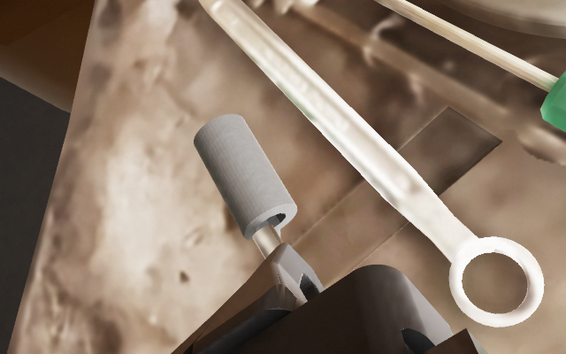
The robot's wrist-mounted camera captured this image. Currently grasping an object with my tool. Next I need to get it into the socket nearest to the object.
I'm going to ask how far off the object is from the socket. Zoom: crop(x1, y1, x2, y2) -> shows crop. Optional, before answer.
crop(210, 160, 320, 270)
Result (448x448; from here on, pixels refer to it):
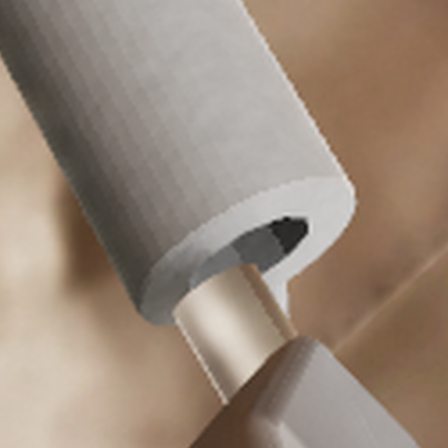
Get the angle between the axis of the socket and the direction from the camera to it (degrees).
70
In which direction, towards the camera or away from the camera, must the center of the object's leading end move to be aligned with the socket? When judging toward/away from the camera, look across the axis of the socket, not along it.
away
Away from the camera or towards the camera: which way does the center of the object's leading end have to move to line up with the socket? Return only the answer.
away
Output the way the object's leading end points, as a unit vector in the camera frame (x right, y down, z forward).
[-0.51, -0.79, 0.34]
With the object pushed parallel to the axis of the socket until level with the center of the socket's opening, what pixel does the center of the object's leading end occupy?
x=198, y=262
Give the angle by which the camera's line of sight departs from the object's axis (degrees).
74
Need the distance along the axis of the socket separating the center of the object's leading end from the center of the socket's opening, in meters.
0.003
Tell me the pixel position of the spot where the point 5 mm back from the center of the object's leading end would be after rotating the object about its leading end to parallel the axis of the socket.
x=243, y=342
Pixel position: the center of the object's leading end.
x=214, y=291
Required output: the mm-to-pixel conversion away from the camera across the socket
4.1
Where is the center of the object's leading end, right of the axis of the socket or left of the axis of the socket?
left
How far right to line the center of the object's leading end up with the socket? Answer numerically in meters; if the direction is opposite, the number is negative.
0.004
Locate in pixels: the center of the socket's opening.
x=249, y=256
